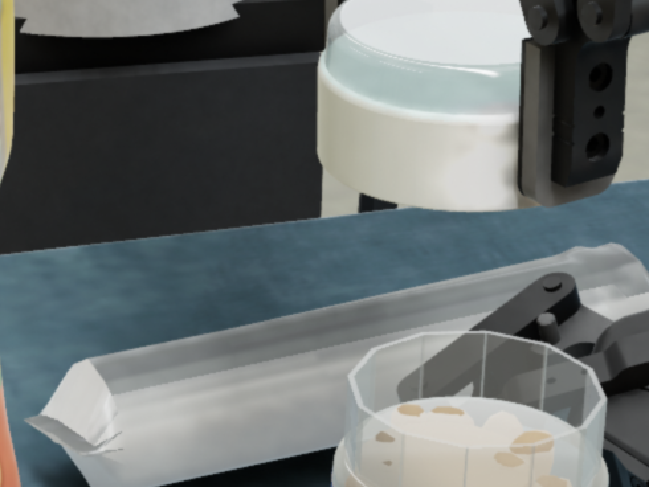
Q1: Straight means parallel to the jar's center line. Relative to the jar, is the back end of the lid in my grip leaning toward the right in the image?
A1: No

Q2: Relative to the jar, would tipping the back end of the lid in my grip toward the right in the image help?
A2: Yes

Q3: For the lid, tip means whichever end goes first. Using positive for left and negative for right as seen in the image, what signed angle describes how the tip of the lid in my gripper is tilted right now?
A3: -2°

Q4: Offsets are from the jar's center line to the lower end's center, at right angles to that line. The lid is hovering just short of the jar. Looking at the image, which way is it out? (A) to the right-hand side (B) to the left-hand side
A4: B

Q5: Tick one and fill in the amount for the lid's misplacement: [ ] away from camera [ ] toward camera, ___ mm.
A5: Toward camera, 3 mm

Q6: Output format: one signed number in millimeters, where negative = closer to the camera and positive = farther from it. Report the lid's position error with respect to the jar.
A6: -3

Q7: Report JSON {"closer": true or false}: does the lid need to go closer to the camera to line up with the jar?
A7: {"closer": false}
